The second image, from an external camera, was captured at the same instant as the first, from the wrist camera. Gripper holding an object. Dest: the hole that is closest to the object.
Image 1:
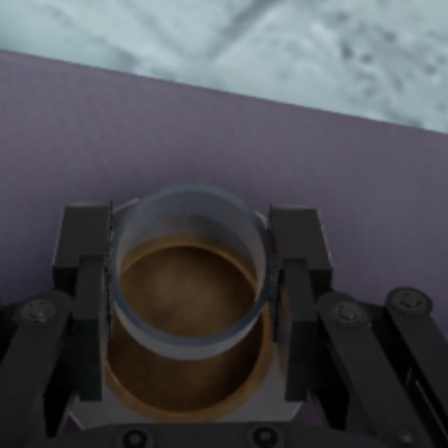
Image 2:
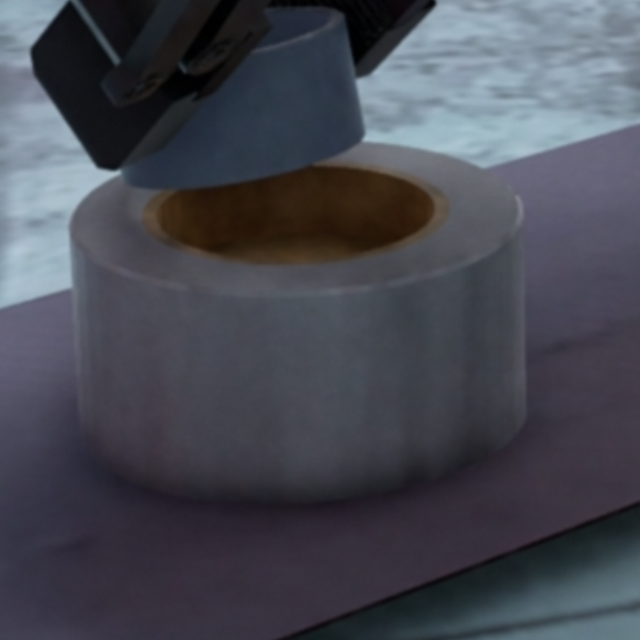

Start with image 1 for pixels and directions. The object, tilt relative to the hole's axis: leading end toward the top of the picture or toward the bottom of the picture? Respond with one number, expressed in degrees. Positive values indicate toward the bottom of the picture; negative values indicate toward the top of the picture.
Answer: 11
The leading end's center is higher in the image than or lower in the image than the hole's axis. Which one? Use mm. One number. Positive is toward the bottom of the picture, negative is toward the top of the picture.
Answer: -8.7
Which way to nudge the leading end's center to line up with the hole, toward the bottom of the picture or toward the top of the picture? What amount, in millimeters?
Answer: Down, 8.7 mm
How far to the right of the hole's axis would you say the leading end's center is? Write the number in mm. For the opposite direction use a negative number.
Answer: 0.5
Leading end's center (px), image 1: [188, 280]
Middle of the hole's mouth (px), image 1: [184, 327]
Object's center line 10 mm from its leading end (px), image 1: [190, 267]
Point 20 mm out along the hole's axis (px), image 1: [190, 327]
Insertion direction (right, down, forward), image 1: [-0.07, 0.22, 0.97]
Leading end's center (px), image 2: [243, 154]
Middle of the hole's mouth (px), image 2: [295, 210]
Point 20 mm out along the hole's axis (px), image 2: [290, 49]
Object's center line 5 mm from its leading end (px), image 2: [235, 114]
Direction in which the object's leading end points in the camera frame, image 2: [0.18, 0.96, 0.22]
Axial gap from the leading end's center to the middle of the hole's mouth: 5.1 mm
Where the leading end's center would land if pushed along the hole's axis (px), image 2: [245, 194]
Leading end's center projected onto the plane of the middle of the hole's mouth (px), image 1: [187, 282]
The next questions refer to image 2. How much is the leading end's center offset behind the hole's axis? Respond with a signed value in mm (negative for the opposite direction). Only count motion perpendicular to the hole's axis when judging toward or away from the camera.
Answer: 6.3
